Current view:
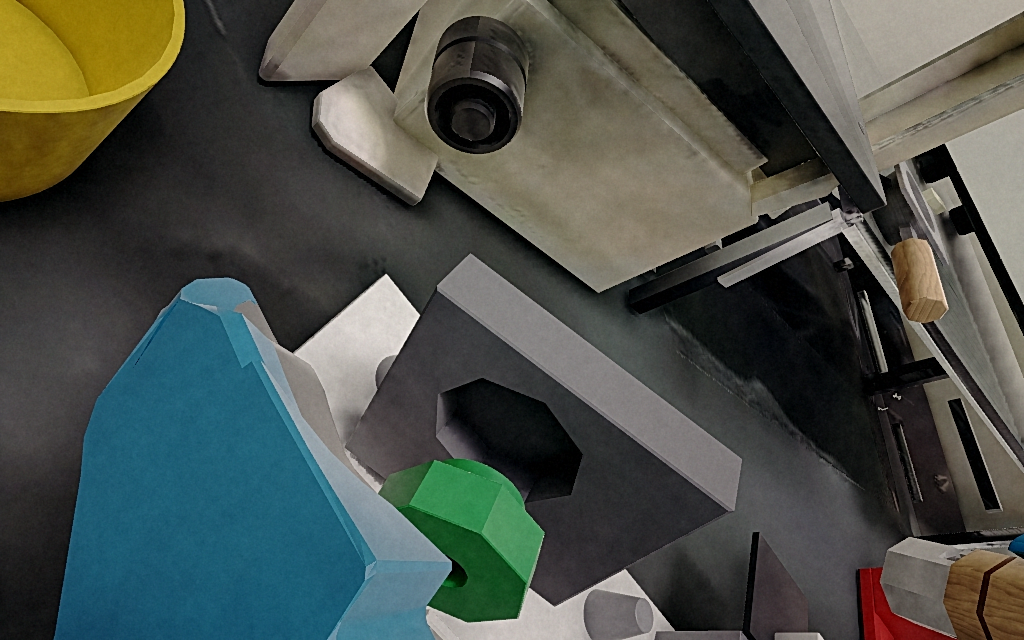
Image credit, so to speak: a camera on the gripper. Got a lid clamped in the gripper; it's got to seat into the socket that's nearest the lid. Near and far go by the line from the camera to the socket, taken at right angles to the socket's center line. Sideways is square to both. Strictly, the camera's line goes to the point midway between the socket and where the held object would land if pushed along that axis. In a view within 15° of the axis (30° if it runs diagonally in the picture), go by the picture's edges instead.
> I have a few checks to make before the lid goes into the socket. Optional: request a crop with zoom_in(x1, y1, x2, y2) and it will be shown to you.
zoom_in(350, 320, 620, 590)
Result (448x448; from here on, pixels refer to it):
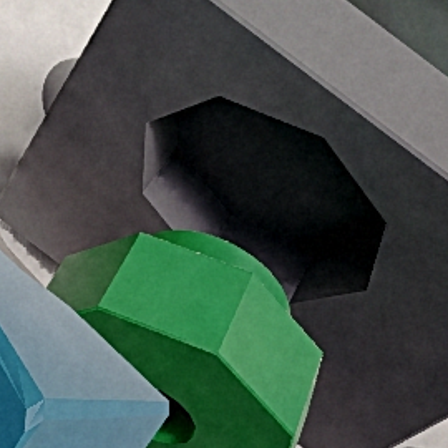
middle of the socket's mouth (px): (256, 206)
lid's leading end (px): (209, 289)
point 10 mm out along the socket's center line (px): (232, 247)
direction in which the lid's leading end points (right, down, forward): [0.33, -0.55, 0.77]
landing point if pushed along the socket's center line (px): (259, 206)
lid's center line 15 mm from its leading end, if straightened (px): (165, 364)
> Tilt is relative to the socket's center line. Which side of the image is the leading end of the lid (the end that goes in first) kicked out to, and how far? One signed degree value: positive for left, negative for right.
4.5°
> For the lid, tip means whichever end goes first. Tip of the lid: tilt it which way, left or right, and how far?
4.5° to the right
